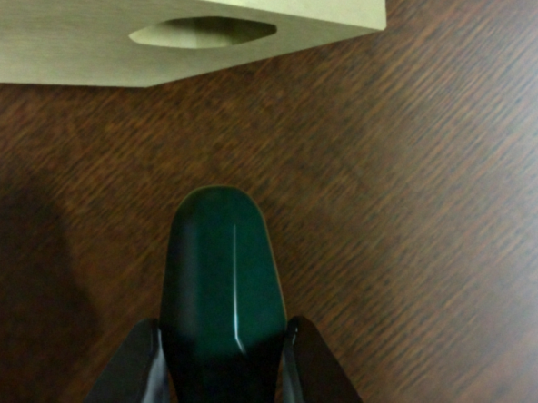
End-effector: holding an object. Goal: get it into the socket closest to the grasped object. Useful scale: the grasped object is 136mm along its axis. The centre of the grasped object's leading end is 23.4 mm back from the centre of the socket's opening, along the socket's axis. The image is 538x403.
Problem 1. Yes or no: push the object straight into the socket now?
No. Swing the object's tail end 4° away from the camera, pivoting on its leading end. Move the object 4.5 mm toward the camera. Then push it straight in.

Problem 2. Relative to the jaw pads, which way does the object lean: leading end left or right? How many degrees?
2° left

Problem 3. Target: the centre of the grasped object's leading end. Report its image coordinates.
(216, 184)

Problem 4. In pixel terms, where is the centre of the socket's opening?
(204, 34)

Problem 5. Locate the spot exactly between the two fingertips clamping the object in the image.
(226, 347)

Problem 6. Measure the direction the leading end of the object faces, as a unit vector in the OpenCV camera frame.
[-0.06, -1.00, 0.01]

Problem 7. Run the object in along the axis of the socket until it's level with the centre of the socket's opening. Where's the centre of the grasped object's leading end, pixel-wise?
(205, 40)
